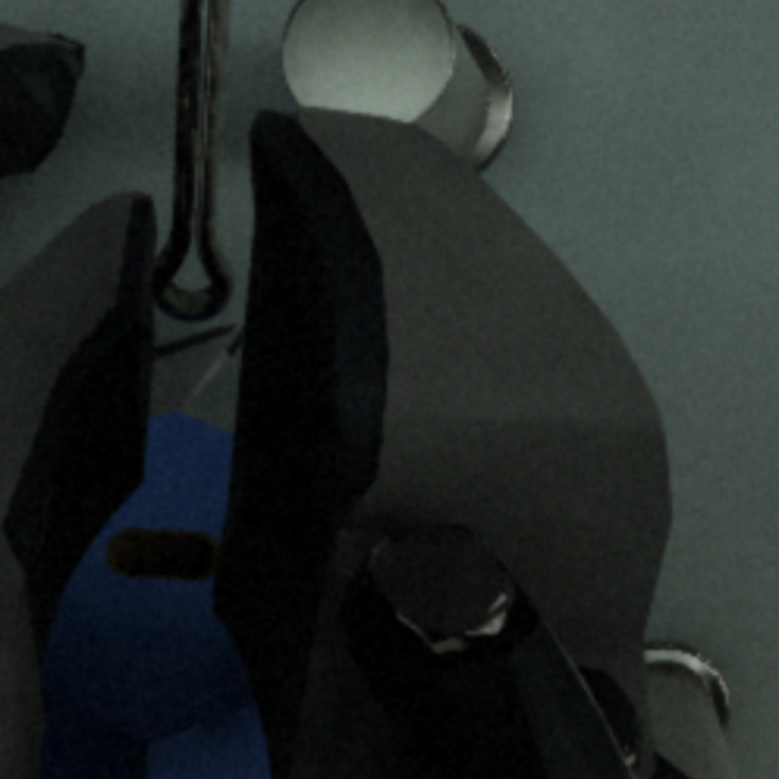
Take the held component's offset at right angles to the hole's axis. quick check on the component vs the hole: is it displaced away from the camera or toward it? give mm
toward the camera, 3.0 mm
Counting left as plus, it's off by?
-1.4 mm
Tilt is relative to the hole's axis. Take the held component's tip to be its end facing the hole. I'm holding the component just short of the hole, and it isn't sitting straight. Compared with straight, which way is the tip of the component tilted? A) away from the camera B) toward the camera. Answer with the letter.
A
